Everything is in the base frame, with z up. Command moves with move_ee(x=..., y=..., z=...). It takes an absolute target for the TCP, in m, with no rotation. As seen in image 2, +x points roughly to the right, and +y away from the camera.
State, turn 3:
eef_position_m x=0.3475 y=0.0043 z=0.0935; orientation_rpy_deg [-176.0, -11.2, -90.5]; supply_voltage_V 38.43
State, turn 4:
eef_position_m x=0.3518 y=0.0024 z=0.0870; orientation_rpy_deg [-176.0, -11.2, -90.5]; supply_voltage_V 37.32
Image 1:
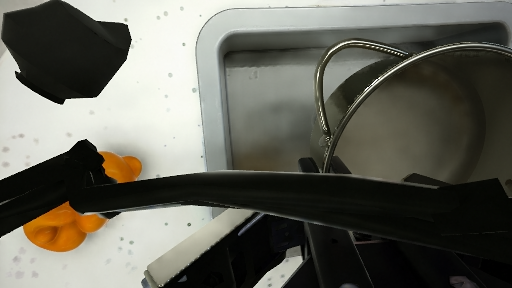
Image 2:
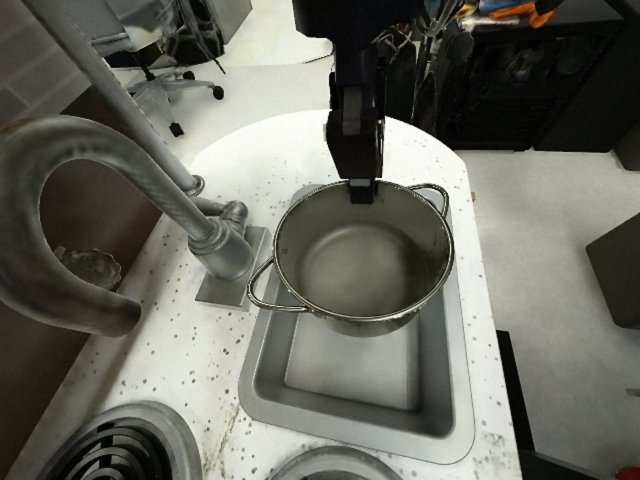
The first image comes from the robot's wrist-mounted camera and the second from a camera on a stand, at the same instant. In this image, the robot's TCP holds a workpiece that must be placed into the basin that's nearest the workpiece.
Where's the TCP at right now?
x=0.3518 y=0.0024 z=0.0870
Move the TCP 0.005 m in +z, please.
move_ee(x=0.3518, y=0.0024, z=0.0920)
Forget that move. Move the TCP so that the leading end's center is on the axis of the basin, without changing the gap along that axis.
move_ee(x=0.3508, y=0.0035, z=0.0870)
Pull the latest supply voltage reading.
37.32 V
